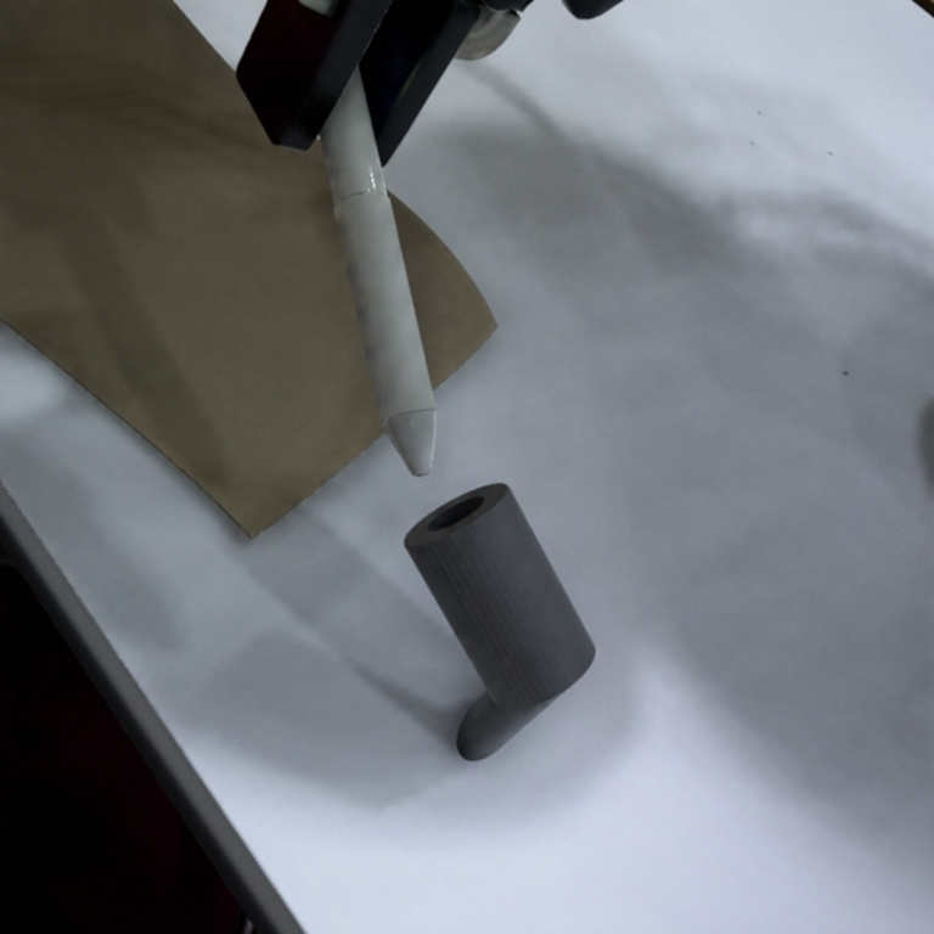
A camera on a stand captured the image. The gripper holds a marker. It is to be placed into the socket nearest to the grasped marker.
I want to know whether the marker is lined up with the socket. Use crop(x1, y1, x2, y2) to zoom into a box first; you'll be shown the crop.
crop(250, 290, 610, 650)
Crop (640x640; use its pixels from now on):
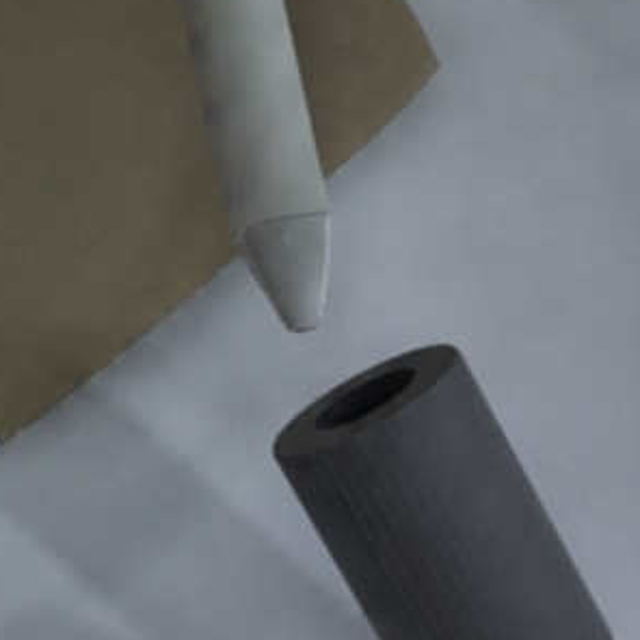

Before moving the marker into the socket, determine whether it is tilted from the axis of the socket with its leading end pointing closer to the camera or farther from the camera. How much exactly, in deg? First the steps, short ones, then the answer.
If it were straight, the marker would be seen about 79° from end-on
It's seen about 95° from end-on
Its back end leans 95 - 79 = 16° farther from the camera, so its leading end points closer to the camera
Answer: 16° closer
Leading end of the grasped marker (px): (304, 330)
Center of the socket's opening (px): (364, 398)
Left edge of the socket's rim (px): (313, 427)
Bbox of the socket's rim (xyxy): [313, 368, 415, 430]
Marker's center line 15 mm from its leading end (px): (272, 188)
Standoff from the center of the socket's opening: 9.7 mm
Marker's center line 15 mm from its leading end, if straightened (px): (232, 202)
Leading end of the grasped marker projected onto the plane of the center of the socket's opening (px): (348, 410)
